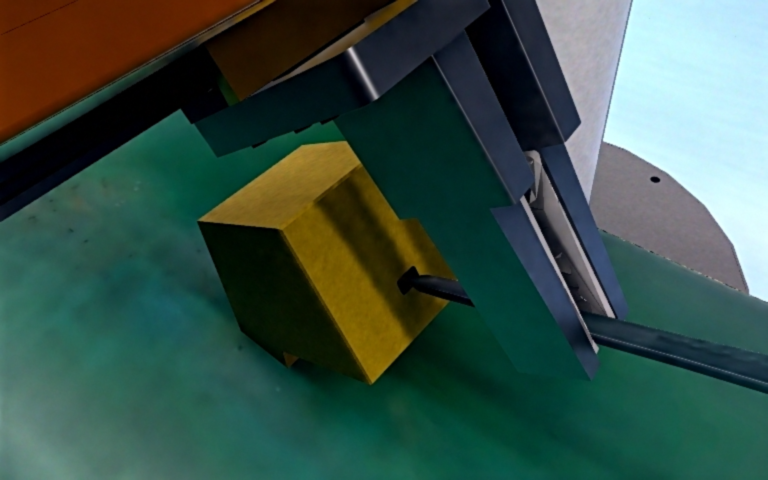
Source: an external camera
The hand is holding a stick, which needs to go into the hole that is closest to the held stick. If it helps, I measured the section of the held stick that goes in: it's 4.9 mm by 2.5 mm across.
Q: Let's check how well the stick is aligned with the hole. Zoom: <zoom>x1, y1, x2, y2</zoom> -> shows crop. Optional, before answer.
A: <zoom>370, 240, 470, 340</zoom>
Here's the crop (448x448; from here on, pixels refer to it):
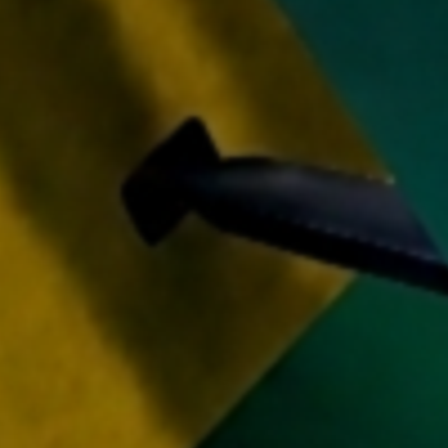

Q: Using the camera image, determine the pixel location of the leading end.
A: (177, 178)

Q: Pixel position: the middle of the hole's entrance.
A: (173, 180)

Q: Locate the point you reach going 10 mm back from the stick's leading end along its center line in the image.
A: (335, 220)

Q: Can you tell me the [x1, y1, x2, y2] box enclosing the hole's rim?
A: [115, 108, 229, 252]

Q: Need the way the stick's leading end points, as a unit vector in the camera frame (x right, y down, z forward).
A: [-0.76, -0.17, 0.63]

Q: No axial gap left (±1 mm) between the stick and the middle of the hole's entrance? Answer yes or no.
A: Yes

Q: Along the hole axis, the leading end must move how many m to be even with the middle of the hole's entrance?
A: 0.0004 m

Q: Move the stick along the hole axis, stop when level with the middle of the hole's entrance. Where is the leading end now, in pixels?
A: (172, 177)

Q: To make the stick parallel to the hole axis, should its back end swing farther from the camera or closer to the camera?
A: Closer

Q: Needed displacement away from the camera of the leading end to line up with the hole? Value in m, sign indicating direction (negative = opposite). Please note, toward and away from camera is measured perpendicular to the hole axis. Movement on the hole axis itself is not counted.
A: 0.0001

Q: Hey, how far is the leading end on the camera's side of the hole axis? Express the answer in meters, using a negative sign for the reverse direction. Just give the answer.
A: 0.0001

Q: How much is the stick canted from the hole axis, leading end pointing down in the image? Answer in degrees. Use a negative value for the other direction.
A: -4

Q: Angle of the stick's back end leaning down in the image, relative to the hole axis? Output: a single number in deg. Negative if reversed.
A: 4
